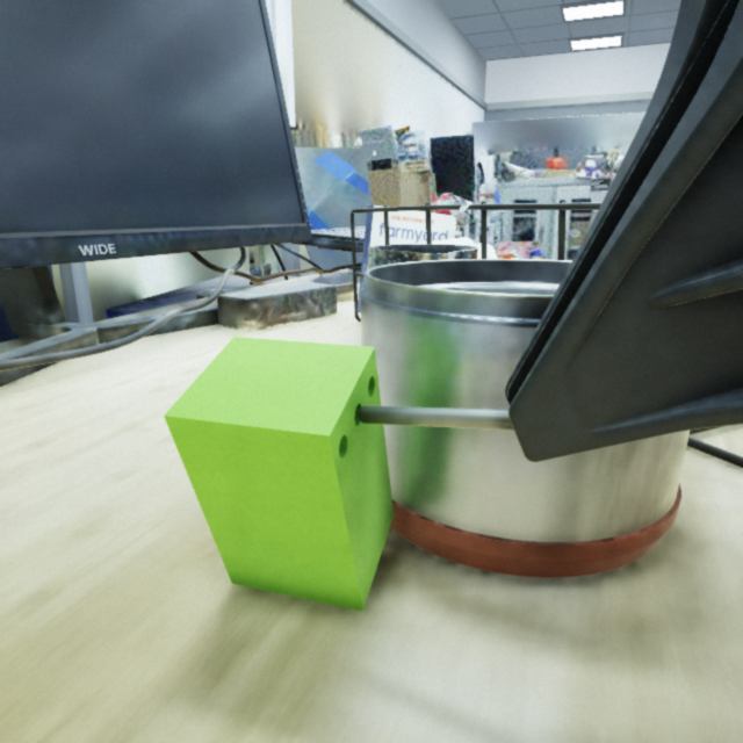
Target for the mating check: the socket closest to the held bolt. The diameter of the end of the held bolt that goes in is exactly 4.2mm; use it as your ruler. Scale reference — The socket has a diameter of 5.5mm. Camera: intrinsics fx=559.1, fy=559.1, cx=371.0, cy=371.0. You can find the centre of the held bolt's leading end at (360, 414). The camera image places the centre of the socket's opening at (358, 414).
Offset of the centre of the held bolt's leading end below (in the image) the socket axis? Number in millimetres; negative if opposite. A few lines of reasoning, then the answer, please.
Leading end at (360, 414), socket at (358, 414)
Gap along the axis ≈ 0.7 mm
Pushed straight in, it lands at (357, 414)
Its miss has a component of 0.6 px toward the top of the picture
Scale that way ≈ 4.12 px/mm
Offset = 0.6 / 4.12 = 0.1 mm
Answer: -0.1

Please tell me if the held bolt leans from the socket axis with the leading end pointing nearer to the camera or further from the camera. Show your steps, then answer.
If it were straight, the held bolt would be seen about 73° from end-on
It's seen about 60° from end-on
Its back end leans 73 - 60 = 13° nearer to the camera, so its leading end points further from the camera
Answer: Further

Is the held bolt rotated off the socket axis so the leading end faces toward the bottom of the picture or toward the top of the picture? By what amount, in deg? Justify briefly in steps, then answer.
Leading end at (360, 414)
30 mm back along its center line: (480, 418)
If it were straight, that would be at (485, 428)
The difference has a component of 8.4 px toward the top of the picture
At about 4.51 px/mm, that's 8.4 / 4.51 = 1.9 mm
Its back end leans asin(1.9 / 30) = 4° that way, so its leading end points toward the bottom of the picture
Answer: Down, 4 degrees
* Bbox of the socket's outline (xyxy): [354, 403, 361, 426]
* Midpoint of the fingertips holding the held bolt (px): (516, 422)
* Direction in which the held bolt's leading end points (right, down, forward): [-0.87, 0.01, 0.49]
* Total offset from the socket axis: 0.4 mm
